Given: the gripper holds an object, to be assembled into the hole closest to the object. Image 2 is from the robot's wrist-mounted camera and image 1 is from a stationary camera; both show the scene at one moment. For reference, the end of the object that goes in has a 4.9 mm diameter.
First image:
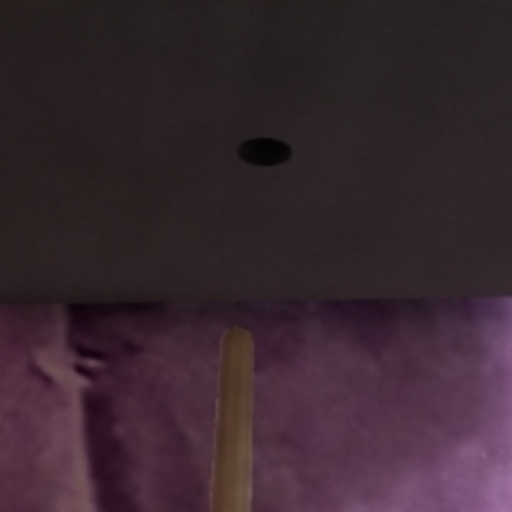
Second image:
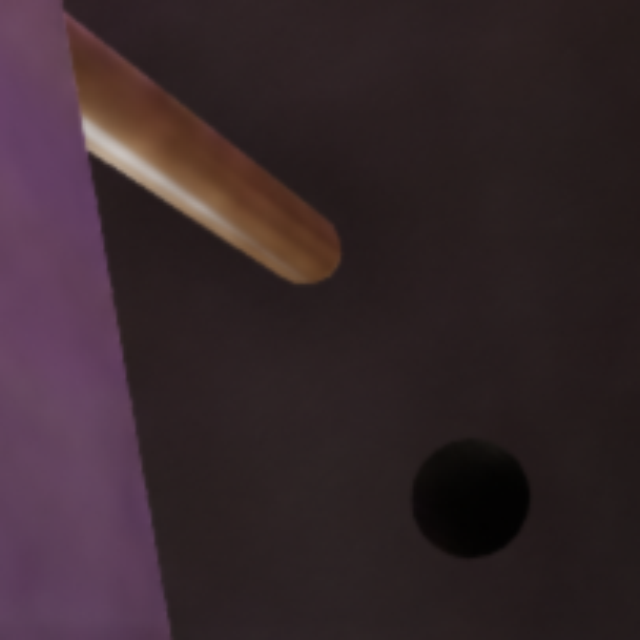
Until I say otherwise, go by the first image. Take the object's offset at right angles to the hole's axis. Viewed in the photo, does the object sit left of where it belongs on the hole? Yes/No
Yes
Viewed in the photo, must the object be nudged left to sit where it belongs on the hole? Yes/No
No
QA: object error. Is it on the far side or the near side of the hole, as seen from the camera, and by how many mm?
Far side, 8.1 mm
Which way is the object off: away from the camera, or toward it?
away
